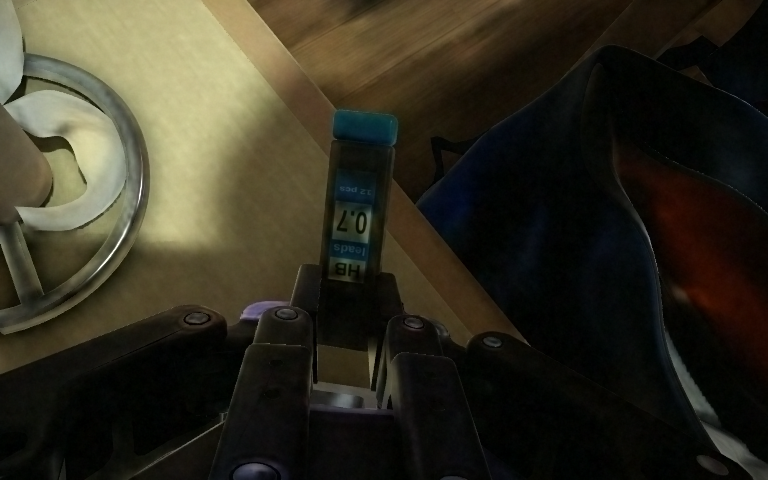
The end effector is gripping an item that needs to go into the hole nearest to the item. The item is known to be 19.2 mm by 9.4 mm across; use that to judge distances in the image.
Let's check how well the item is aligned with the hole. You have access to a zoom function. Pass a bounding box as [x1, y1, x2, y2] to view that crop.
[160, 100, 500, 440]
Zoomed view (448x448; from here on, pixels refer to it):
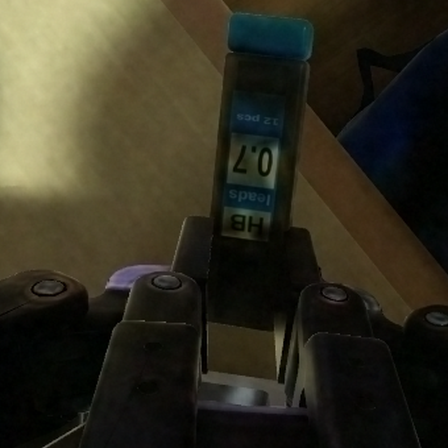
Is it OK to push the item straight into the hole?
No. Tilt the item's rear end 5° to the right, pivoting on its leading end. Turn it 13° anticlockwise, as seen from its rear end. Then guide it straight in.
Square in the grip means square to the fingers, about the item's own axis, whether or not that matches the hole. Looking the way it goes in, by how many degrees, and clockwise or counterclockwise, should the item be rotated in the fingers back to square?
It should be rotated 12° counterclockwise back to square.
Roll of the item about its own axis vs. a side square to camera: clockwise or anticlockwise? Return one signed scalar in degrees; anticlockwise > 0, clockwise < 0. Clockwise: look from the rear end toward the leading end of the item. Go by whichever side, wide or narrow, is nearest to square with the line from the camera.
-10
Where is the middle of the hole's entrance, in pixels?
[224, 396]
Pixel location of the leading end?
[240, 322]
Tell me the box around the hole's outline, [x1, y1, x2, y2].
[177, 378, 271, 414]
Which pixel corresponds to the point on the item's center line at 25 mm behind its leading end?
[251, 224]
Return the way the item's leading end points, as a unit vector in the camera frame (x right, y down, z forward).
[-0.11, 0.98, 0.15]
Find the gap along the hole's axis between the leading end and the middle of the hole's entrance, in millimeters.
19.6
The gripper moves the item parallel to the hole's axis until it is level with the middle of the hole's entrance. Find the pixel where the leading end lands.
[226, 396]
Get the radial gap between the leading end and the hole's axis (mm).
0.4
